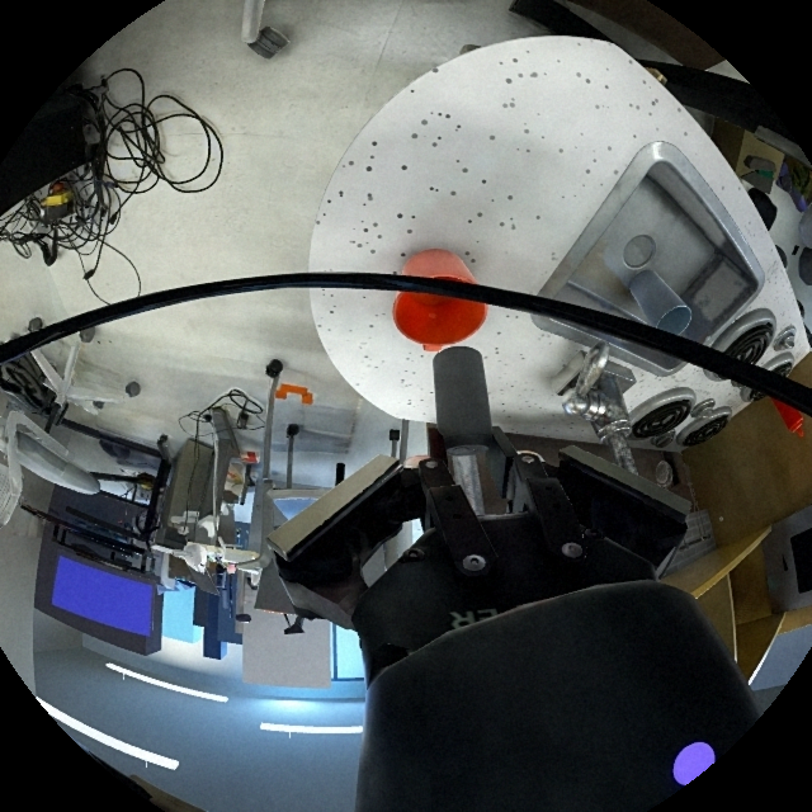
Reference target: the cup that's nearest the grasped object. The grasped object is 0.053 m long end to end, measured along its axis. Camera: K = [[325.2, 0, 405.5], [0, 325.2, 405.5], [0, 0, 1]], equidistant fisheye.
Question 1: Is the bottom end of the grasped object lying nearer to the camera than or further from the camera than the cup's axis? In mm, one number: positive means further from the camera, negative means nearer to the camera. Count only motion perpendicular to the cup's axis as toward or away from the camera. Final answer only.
+8.6

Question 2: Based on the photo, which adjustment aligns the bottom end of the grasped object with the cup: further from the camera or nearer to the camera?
nearer

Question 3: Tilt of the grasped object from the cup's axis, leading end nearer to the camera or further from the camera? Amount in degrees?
10° nearer
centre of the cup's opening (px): (440, 313)
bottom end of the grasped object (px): (457, 357)
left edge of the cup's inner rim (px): (397, 321)
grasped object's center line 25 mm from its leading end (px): (461, 398)
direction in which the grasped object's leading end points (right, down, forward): [-0.03, -0.92, 0.38]
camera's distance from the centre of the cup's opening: 19.6 cm
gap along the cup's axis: 28.9 mm
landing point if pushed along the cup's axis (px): (450, 322)
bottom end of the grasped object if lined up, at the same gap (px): (446, 348)
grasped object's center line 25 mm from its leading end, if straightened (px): (463, 393)
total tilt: 11°
